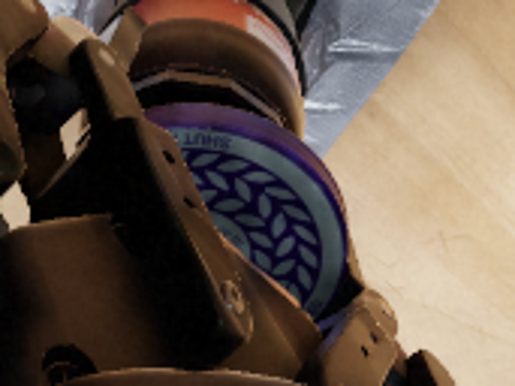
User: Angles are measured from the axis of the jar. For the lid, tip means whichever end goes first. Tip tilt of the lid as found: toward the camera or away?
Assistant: As found, the tip is tilted 3° toward the camera.
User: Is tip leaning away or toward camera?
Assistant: toward
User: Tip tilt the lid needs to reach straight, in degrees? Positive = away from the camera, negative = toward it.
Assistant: +3°
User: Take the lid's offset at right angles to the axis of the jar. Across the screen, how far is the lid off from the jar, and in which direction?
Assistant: 4.6 mm to the right
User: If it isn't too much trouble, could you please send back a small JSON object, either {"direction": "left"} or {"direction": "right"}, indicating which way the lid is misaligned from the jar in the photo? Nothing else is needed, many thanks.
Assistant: {"direction": "right"}
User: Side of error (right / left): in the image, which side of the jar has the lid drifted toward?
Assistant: Right
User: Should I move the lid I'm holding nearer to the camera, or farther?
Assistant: I should move it farther.
